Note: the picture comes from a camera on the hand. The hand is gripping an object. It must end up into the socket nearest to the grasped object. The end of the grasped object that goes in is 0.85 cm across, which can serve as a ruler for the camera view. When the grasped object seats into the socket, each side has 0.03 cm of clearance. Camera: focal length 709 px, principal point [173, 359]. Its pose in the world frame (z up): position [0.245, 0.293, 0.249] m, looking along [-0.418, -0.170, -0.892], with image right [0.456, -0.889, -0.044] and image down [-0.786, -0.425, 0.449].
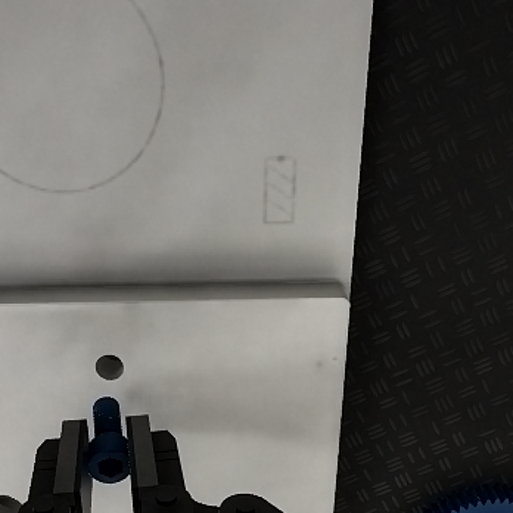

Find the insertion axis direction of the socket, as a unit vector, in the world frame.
[0.00, 0.00, -1.00]

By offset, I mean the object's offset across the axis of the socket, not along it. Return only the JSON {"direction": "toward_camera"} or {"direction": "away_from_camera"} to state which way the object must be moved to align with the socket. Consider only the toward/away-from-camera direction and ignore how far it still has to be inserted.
{"direction": "toward_camera"}

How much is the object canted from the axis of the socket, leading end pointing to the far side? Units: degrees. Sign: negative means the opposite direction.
-4.3

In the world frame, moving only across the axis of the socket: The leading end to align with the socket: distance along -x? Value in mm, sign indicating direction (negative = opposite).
-8.0

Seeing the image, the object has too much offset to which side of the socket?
The right

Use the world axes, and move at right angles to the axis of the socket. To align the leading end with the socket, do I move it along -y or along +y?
+y

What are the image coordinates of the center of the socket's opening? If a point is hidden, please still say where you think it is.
[109, 367]

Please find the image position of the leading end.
[106, 406]

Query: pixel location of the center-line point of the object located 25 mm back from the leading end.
[109, 459]

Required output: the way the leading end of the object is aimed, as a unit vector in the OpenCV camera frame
[-0.12, -0.55, 0.83]

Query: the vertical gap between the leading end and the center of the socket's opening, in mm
9.5 mm

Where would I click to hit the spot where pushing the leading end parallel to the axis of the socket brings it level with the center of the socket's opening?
[109, 391]
